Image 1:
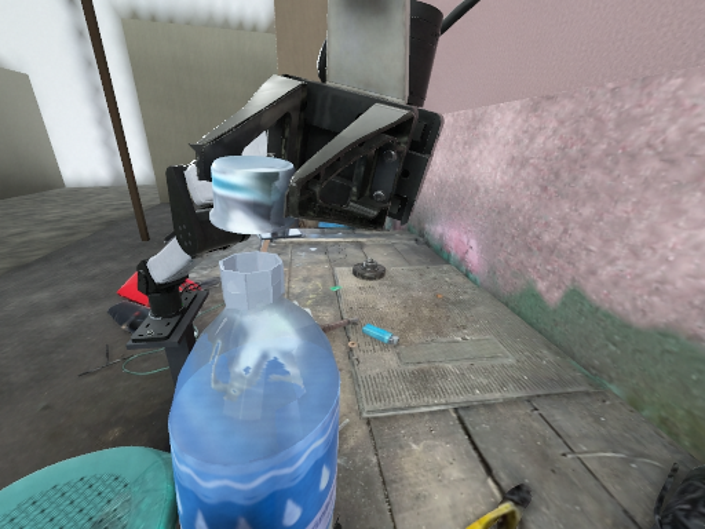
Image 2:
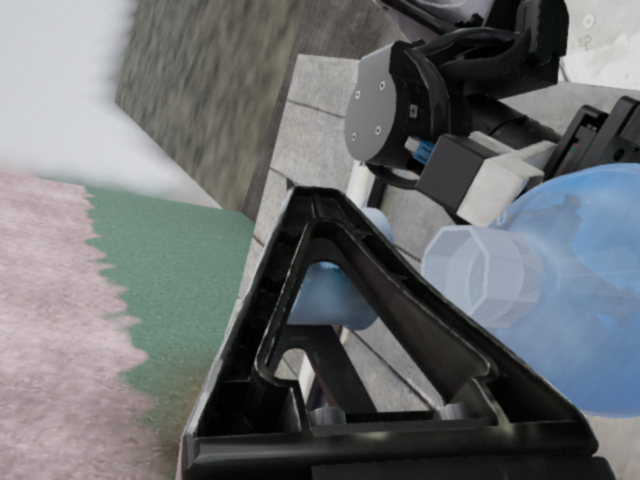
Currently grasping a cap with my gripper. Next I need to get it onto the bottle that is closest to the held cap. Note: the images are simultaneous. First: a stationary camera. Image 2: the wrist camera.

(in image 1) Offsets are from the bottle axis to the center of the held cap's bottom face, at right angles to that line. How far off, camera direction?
9.1 mm too close to the camera.
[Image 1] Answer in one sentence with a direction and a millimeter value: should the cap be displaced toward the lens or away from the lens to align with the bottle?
It should be displaced 9.1 mm away from the lens.
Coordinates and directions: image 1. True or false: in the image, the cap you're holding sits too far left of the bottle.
False
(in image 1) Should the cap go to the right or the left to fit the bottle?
It should go to the left.
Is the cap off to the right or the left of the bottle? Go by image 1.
It's off to the right.
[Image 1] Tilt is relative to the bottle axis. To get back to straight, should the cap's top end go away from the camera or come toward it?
Away
